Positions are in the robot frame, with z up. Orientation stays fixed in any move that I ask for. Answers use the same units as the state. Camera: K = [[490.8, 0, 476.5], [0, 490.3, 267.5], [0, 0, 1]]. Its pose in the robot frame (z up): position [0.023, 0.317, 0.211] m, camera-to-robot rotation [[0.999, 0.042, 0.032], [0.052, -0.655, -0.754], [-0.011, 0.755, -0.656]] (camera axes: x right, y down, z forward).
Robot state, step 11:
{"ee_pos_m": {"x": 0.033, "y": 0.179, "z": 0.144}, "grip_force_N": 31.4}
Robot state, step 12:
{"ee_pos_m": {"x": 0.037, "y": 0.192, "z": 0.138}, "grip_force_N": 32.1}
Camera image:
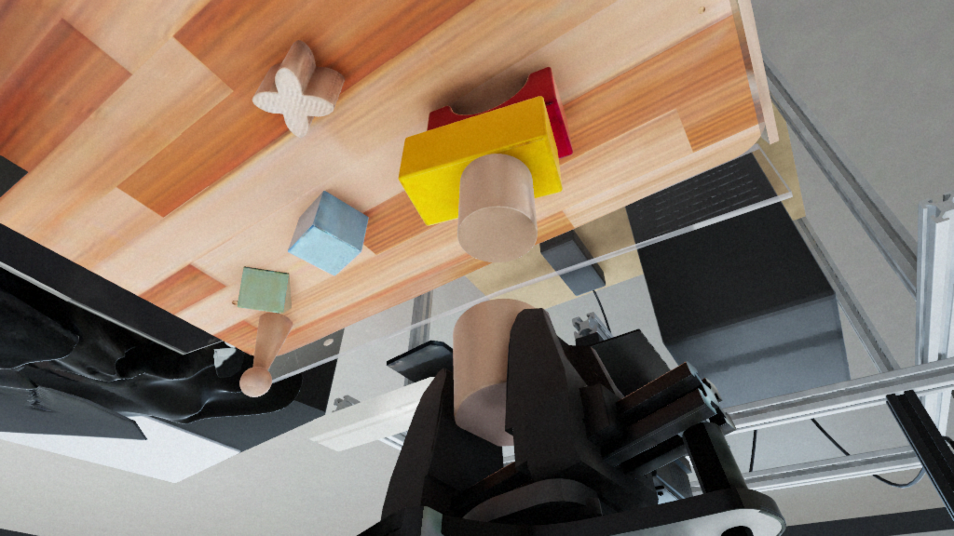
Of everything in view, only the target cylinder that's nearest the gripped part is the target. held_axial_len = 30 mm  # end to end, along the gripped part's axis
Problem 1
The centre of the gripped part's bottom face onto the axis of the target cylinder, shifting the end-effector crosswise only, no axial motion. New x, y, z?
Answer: {"x": 0.037, "y": 0.195, "z": 0.138}
